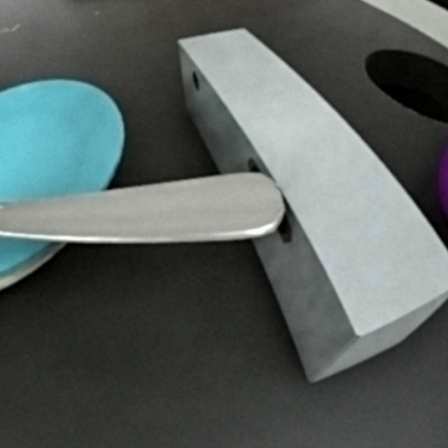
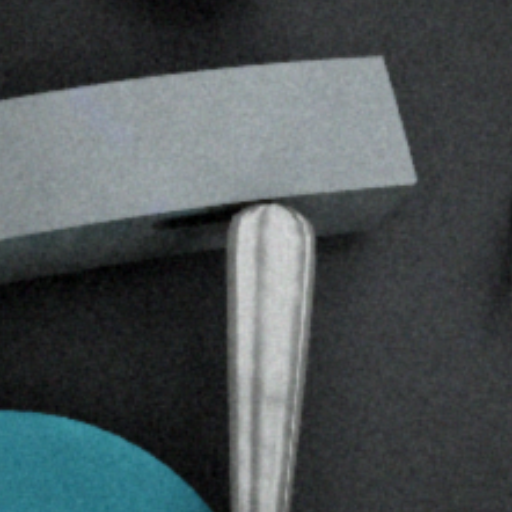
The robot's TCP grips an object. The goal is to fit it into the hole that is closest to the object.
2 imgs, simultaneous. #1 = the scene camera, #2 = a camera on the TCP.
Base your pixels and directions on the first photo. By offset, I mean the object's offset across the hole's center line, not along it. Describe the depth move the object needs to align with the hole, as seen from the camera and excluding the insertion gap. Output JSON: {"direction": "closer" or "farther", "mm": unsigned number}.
{"direction": "farther", "mm": 12.8}
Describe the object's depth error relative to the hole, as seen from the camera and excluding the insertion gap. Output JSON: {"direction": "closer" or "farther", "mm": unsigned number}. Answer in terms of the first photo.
{"direction": "closer", "mm": 12.8}
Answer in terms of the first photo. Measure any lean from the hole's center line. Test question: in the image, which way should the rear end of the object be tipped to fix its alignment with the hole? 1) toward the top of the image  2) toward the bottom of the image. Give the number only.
2
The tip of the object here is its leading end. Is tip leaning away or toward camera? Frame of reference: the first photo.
toward
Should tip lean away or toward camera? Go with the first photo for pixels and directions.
away
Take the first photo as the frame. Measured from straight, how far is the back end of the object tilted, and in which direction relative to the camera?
10°, away from the camera
